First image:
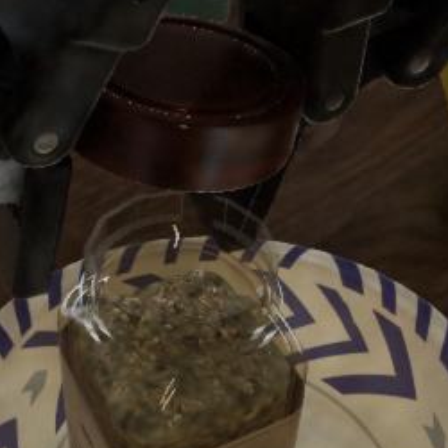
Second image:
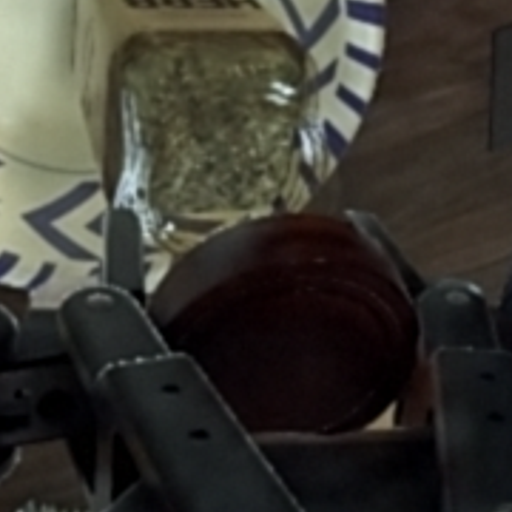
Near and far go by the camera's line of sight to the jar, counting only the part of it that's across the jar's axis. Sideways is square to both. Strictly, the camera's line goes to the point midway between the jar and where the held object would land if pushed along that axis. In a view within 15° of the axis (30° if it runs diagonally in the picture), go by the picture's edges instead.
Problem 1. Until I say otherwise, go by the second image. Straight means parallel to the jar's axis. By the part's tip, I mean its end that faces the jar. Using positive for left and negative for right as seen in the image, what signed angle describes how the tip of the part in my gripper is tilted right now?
-7.9°
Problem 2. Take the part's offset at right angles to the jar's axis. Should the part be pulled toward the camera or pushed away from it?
pulled
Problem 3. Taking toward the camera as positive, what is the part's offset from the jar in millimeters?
-5.6 mm
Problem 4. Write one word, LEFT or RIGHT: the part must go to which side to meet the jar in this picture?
RIGHT
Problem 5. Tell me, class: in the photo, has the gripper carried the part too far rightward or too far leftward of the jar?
It has carried it too far leftward.
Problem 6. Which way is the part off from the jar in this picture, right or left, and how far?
Left, 5.2 mm
